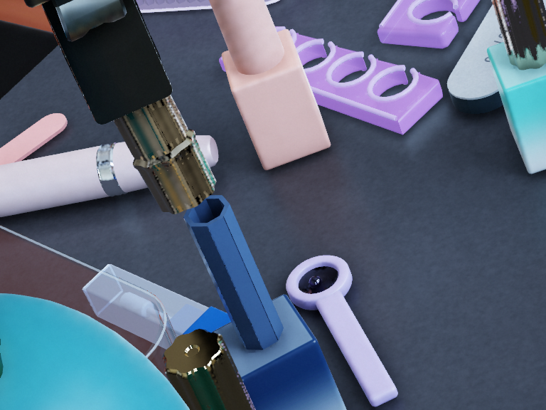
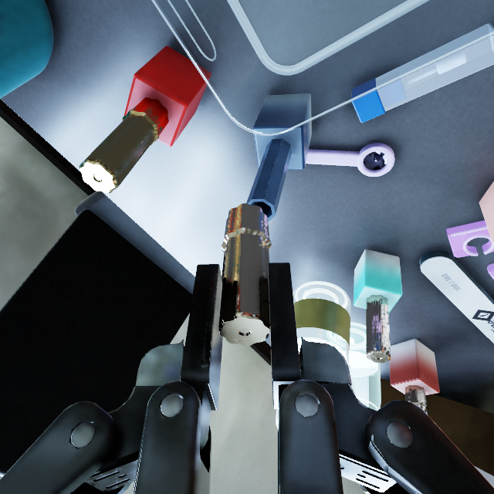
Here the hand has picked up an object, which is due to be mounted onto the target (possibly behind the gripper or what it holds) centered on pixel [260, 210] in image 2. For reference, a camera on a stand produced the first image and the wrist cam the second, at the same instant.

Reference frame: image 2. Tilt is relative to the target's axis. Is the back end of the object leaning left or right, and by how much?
Right, 10.9°
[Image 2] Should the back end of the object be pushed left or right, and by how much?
Left, 10.9°
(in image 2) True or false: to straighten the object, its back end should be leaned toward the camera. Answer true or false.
false
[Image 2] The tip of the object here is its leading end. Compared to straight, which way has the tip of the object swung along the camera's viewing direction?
Away from the camera
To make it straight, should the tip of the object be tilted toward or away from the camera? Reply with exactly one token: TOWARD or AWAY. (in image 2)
TOWARD
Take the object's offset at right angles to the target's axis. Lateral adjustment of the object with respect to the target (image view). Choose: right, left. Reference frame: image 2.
Right
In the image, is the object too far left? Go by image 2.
Yes
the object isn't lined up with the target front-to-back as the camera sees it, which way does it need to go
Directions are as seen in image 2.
back, away from the camera
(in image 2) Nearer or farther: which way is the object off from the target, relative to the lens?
Nearer
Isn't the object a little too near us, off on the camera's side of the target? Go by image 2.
Yes
